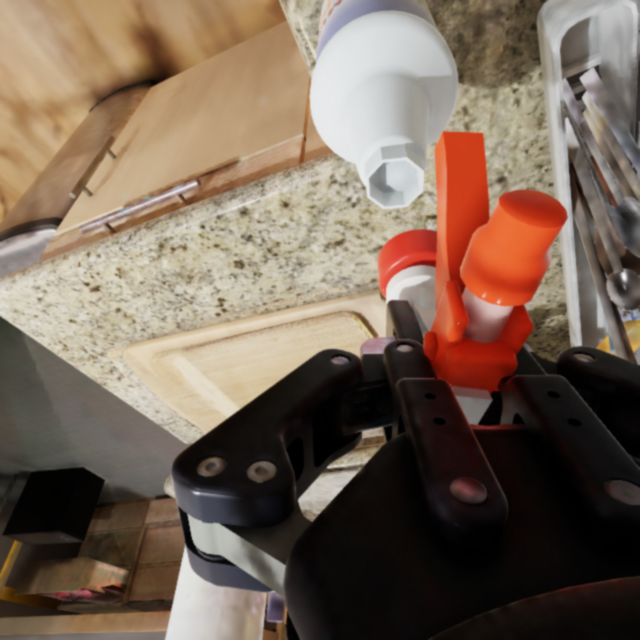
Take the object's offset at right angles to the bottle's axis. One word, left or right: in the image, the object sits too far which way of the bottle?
right

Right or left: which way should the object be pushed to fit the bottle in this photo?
It should be pushed to the left.

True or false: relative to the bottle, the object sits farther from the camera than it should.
True
